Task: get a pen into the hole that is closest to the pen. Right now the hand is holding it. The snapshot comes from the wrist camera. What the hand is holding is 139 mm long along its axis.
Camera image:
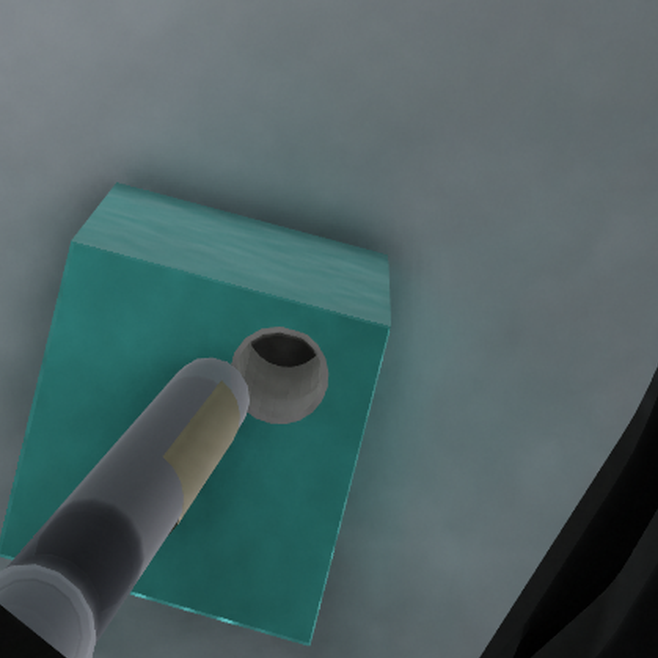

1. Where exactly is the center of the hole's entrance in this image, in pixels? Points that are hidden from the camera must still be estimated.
(278, 374)
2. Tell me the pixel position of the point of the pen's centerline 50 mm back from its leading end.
(120, 514)
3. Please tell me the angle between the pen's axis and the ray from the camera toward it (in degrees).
17.2 deg
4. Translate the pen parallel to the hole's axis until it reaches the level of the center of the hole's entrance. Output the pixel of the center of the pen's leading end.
(216, 386)
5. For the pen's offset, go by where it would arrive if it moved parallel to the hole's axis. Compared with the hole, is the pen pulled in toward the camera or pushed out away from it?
Pushed out
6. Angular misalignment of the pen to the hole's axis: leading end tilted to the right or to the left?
Right
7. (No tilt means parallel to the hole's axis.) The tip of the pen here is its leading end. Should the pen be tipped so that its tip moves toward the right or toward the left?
Its tip should move toward the left.
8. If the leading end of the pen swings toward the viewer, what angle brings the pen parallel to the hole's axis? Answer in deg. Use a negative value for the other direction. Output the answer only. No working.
0.7
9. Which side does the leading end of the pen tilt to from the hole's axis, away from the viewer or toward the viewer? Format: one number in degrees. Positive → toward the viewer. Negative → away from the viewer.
-0.7
